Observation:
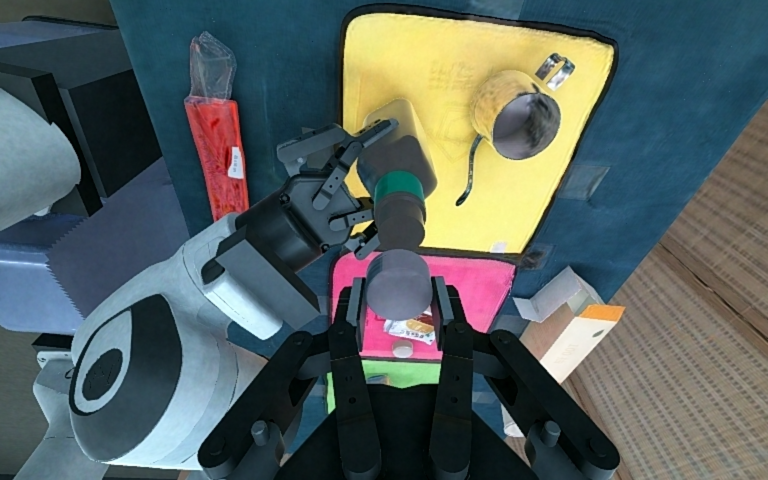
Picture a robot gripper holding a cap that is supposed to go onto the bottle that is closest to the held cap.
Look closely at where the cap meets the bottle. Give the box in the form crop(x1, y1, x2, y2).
crop(320, 190, 460, 330)
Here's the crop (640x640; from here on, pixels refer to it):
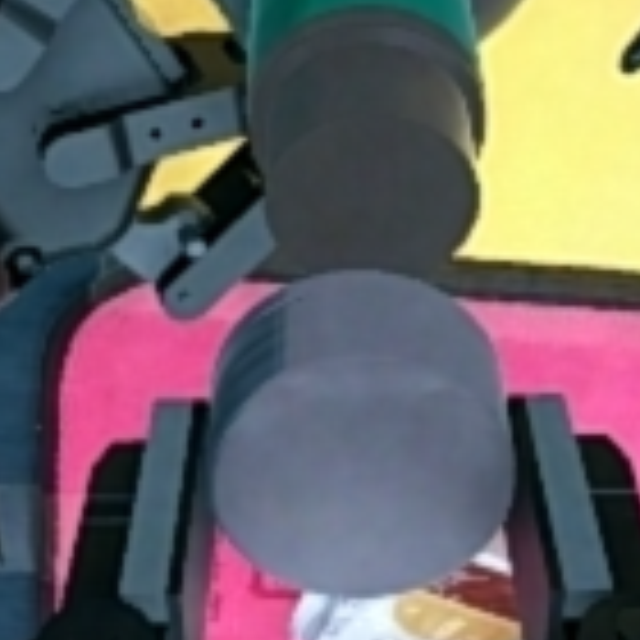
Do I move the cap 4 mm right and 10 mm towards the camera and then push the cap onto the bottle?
No. Swing the cap's back end 7 deg away from the camera, pivoting on its leading end. Then make that move, and guide it straight on.
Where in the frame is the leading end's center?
[356, 391]
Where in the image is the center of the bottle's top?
[371, 205]
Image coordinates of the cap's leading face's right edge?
[503, 383]
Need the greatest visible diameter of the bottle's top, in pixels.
217
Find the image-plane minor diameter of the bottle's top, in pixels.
172
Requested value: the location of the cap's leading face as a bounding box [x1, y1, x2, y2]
[211, 268, 503, 503]
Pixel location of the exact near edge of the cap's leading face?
[347, 268]
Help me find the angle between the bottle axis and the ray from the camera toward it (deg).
37
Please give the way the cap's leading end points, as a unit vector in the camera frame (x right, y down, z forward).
[0.01, -0.51, 0.86]
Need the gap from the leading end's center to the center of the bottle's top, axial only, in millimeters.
28
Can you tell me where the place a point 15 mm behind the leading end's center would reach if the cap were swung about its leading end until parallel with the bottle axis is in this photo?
[361, 474]
